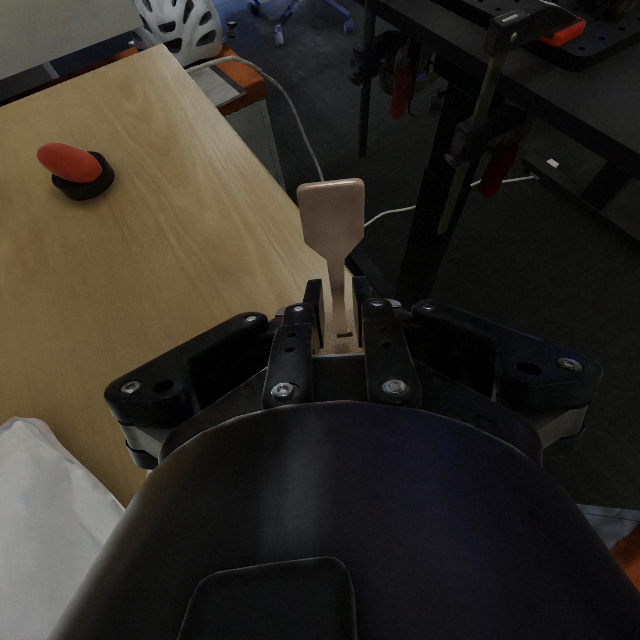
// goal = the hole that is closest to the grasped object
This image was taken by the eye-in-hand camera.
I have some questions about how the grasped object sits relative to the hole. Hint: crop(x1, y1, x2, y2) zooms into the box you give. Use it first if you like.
crop(280, 280, 380, 380)
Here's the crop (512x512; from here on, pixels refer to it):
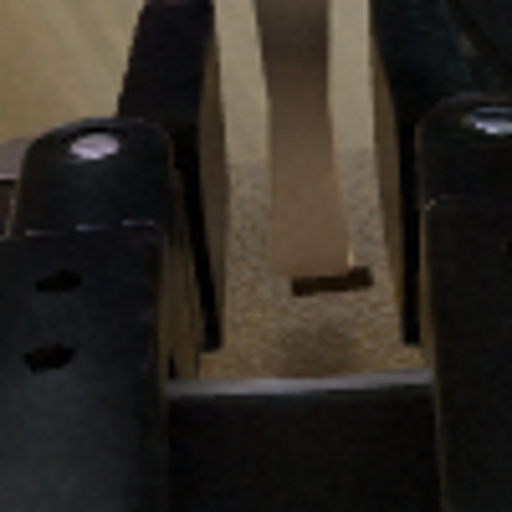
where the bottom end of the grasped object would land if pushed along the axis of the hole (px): (313, 293)

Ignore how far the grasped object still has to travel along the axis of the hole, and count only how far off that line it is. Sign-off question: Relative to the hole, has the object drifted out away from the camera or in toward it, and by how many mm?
In toward the camera, 1.8 mm

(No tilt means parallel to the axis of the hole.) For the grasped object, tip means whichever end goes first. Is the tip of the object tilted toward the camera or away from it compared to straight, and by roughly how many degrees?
Away from the camera, 5°
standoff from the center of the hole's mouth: 9.1 mm
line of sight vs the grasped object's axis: 19°
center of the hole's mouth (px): (331, 281)
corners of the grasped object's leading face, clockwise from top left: (273, 262), (347, 256), (349, 276), (274, 282)
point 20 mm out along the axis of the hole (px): (328, 224)
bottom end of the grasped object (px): (311, 269)

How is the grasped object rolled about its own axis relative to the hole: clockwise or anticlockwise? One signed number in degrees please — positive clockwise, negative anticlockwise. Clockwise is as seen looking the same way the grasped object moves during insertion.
1
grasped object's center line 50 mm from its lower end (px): (301, 131)
